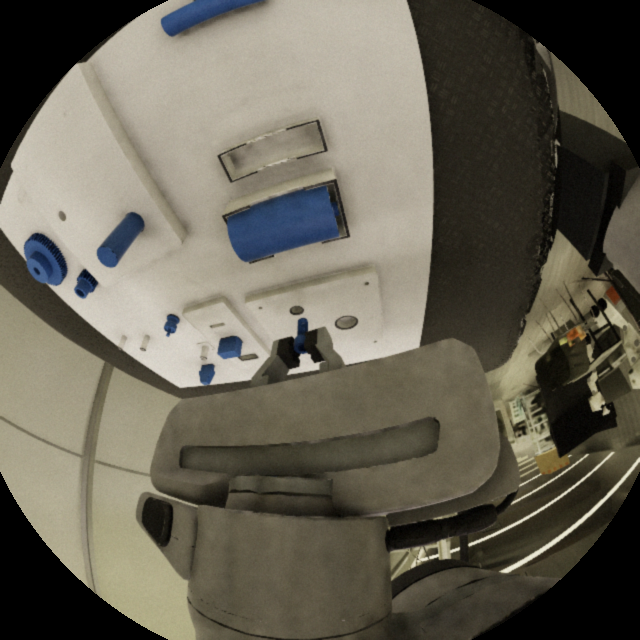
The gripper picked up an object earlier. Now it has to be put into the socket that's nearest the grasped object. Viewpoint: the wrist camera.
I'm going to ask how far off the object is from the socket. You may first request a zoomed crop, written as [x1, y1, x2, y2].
[250, 270, 350, 370]
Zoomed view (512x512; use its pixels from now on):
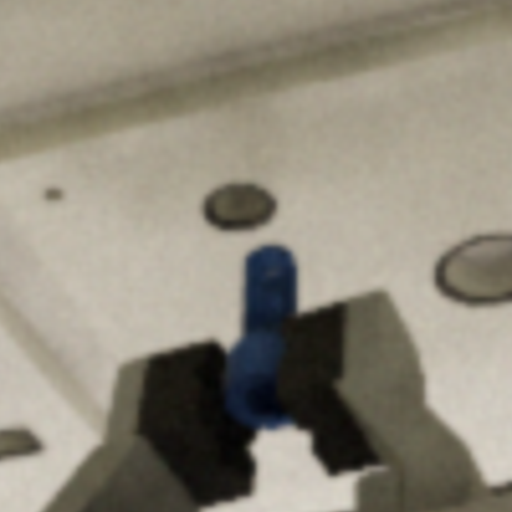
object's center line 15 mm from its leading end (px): [269, 334]
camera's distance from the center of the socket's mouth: 20.8 cm

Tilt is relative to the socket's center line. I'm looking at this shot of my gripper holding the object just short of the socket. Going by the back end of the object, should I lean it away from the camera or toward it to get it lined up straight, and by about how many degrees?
Away from the camera, 9.6°

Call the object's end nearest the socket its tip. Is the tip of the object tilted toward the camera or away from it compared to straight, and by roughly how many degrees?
Away from the camera, 9.6°
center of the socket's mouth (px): [239, 208]

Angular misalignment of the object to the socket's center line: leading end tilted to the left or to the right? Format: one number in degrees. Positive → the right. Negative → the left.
1.5

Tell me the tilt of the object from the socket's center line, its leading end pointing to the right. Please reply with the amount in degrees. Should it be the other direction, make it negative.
1.5
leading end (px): [270, 263]
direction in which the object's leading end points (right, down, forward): [-0.05, -0.68, 0.73]
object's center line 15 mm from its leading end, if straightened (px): [272, 344]

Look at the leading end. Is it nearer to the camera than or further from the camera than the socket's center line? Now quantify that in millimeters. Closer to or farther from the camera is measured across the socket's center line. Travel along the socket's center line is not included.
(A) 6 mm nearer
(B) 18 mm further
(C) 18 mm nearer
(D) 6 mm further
A
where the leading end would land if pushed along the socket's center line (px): [268, 182]
